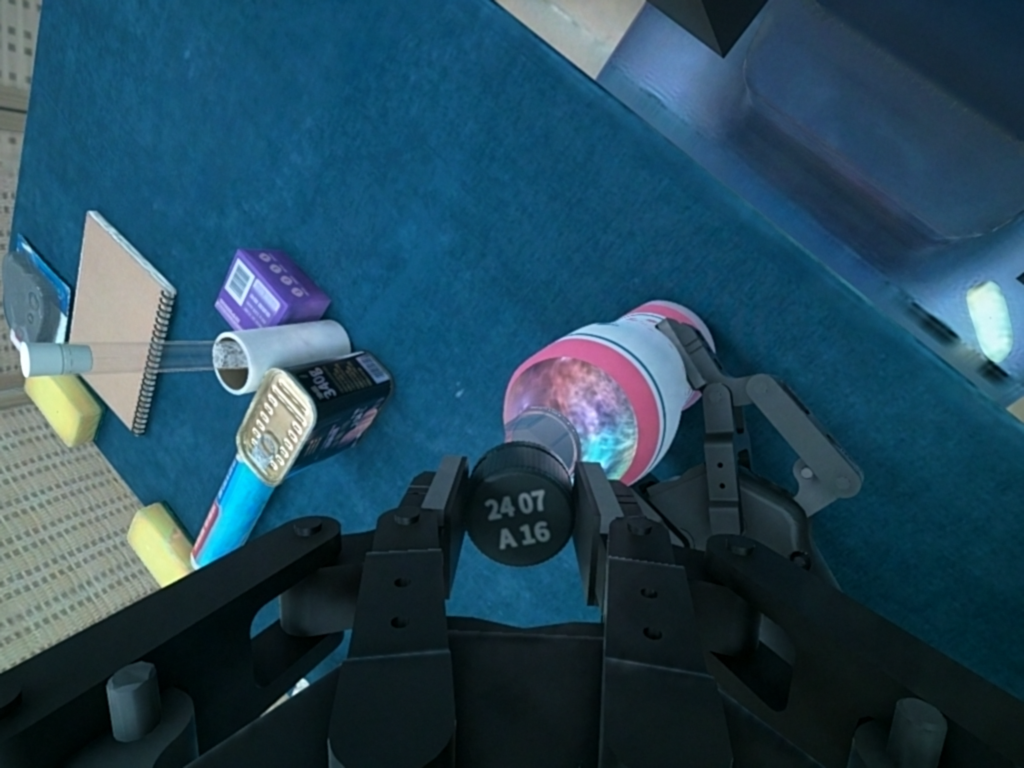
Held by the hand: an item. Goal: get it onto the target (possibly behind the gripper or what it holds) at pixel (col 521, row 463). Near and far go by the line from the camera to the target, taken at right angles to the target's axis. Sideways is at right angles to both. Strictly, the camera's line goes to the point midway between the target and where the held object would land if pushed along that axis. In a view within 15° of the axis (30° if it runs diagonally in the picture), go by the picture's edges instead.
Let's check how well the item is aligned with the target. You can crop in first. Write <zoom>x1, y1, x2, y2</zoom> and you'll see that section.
<zoom>430, 370, 640, 580</zoom>
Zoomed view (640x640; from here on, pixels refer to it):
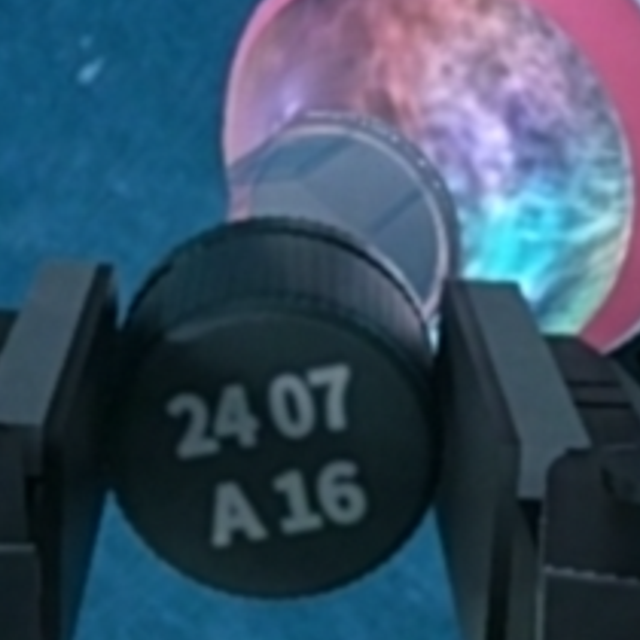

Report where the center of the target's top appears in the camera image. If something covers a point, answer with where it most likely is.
(278, 284)

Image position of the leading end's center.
(274, 363)

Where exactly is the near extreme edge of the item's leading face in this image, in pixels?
(382, 252)

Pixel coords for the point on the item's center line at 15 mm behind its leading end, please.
(273, 437)

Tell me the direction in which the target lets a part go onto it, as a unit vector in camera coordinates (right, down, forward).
[0.46, -0.22, 0.86]

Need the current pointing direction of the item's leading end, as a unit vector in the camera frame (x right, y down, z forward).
[0.02, -0.25, 0.97]

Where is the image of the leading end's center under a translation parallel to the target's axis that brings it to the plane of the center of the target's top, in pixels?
(306, 334)

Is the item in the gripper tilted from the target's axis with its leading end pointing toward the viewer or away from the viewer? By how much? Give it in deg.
Away, 19°

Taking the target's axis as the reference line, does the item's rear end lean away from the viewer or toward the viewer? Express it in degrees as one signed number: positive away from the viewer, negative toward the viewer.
-19

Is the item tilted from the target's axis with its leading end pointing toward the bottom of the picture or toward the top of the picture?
Up

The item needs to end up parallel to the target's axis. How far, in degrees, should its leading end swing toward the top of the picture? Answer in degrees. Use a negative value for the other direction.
-18
